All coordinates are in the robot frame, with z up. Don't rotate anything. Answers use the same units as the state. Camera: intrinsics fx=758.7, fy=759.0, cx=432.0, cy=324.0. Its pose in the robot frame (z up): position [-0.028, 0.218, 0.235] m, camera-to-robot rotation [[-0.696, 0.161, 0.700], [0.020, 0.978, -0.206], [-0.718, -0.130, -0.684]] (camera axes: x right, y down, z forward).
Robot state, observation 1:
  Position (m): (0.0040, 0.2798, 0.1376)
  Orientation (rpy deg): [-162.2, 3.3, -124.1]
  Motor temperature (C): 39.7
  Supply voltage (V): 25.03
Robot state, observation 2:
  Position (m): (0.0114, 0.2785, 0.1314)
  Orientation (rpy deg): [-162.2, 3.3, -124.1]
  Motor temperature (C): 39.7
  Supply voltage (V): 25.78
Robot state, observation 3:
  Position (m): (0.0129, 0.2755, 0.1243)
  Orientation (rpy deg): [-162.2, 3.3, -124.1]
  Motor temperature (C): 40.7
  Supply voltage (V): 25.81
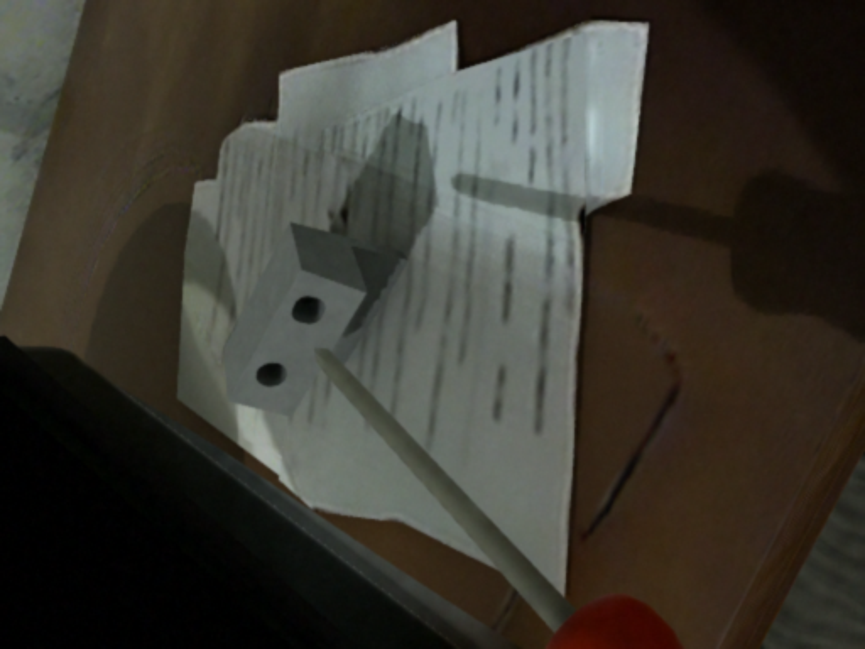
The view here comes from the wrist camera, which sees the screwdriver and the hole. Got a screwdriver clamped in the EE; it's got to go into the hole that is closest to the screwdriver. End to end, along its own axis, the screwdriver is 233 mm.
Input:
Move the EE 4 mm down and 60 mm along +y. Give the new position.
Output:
(0.0129, 0.3355, 0.1203)

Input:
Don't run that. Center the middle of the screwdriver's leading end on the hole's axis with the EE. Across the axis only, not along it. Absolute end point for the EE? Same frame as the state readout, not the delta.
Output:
(0.0153, 0.2790, 0.1204)
